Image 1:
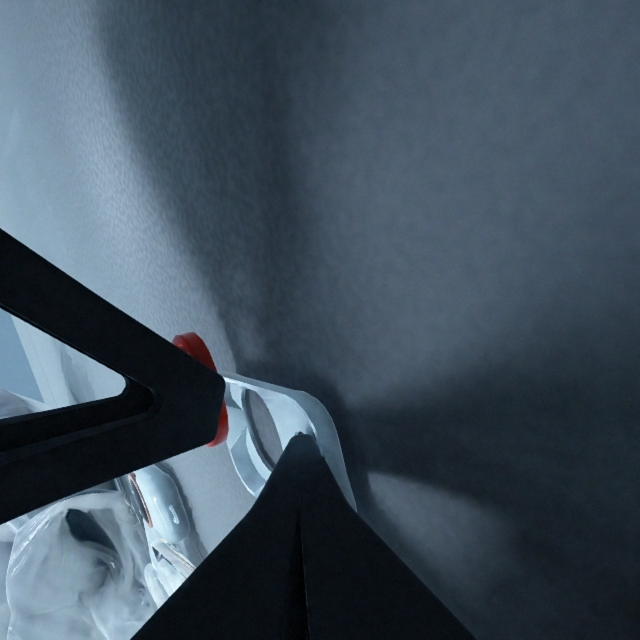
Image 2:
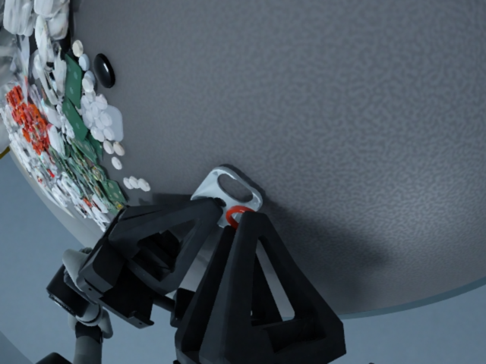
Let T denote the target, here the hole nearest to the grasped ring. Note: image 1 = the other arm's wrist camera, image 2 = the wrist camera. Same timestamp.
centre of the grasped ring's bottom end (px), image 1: [206, 386]
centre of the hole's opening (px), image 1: [269, 452]
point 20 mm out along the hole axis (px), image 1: [192, 493]
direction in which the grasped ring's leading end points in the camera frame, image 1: [0.81, -0.25, 0.52]
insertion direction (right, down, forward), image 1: [0.79, -0.31, 0.53]
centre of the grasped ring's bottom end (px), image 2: [249, 220]
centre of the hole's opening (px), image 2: [222, 202]
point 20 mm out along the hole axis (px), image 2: [207, 226]
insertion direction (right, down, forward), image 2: [0.38, -0.63, 0.68]
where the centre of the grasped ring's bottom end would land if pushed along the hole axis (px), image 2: [253, 212]
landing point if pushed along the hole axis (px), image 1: [228, 377]

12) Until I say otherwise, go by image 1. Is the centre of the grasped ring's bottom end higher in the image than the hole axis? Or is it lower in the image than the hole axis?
higher

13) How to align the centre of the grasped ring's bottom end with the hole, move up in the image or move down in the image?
down

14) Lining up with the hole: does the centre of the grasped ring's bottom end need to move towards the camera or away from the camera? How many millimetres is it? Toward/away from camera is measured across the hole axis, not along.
towards, 4 mm

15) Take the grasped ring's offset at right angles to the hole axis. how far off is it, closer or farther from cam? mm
farther, 4 mm

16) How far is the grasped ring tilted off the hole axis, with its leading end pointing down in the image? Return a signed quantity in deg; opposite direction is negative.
4

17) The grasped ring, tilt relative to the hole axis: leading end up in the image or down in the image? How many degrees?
down, 4°
